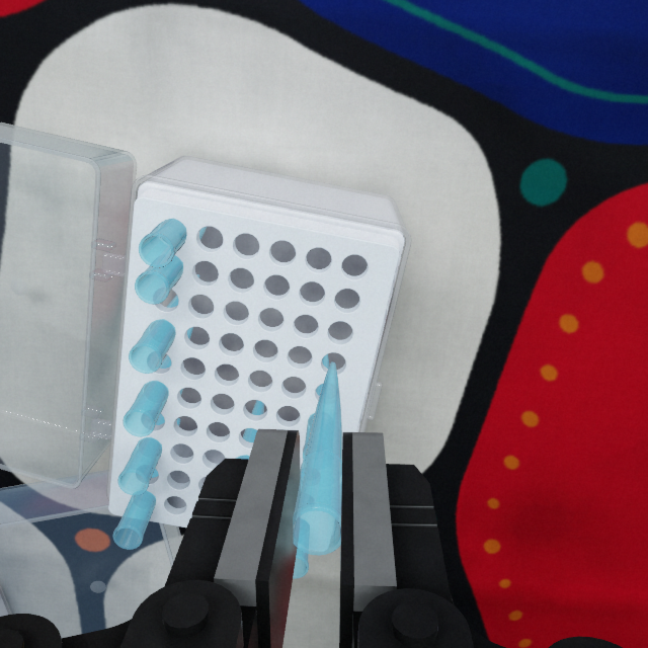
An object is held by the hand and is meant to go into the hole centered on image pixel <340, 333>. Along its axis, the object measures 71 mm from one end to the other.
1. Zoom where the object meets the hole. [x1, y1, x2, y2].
[250, 240, 440, 430]
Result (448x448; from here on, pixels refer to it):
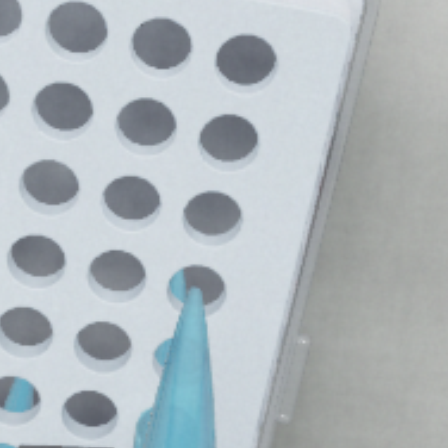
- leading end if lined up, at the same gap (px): (208, 324)
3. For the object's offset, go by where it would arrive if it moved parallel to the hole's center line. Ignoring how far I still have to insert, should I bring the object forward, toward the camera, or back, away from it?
I should bring it back.
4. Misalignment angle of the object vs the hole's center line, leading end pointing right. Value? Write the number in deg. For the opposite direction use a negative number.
0.8
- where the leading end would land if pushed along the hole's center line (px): (200, 192)
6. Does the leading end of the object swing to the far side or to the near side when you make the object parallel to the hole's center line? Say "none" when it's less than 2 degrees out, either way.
near side
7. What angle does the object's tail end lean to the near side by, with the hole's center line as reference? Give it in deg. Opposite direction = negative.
3.4
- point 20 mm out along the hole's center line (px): (209, 287)
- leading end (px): (194, 293)
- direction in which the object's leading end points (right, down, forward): [0.05, -0.32, 0.95]
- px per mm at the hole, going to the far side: 7.2
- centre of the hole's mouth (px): (212, 219)
